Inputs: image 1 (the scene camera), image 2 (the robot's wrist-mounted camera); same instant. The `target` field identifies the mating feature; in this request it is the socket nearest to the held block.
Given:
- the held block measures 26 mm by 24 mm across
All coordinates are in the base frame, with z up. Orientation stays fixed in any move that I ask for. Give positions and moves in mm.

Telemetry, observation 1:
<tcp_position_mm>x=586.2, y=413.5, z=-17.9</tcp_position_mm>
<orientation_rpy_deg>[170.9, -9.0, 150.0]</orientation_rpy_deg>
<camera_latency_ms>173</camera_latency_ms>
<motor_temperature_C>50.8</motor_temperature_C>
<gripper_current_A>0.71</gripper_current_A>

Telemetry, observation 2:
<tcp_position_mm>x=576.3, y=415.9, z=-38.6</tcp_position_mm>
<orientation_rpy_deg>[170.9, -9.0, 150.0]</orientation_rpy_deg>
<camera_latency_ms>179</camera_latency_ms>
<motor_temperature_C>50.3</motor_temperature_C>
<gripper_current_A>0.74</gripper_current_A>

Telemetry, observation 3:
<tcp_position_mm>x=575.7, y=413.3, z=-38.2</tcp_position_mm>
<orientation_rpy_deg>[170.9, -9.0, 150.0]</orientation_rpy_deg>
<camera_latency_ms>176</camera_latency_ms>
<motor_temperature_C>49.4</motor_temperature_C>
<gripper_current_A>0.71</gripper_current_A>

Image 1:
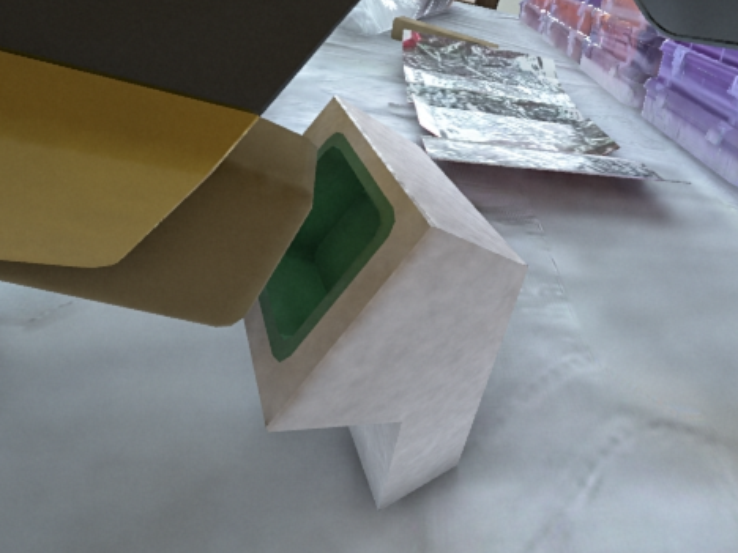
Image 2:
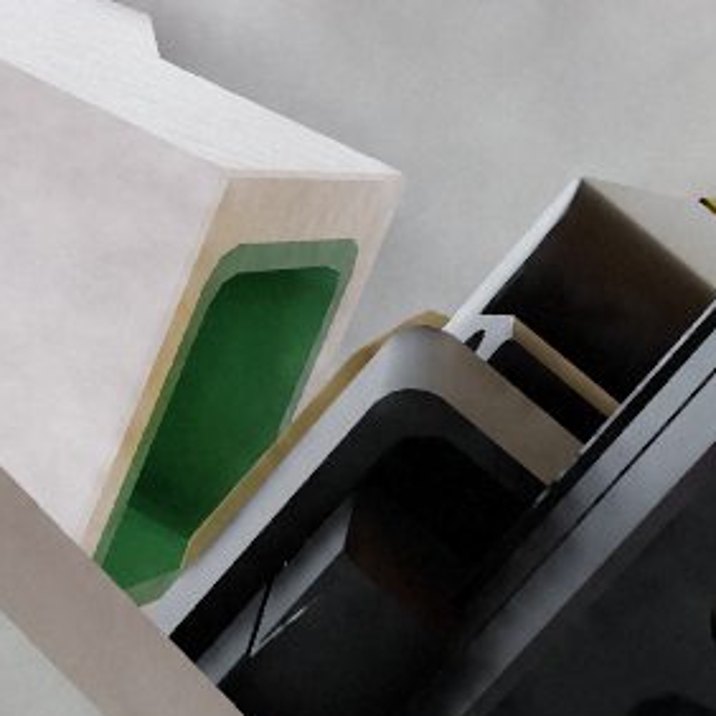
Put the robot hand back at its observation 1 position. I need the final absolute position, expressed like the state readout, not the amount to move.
x=586.2, y=413.5, z=-17.9
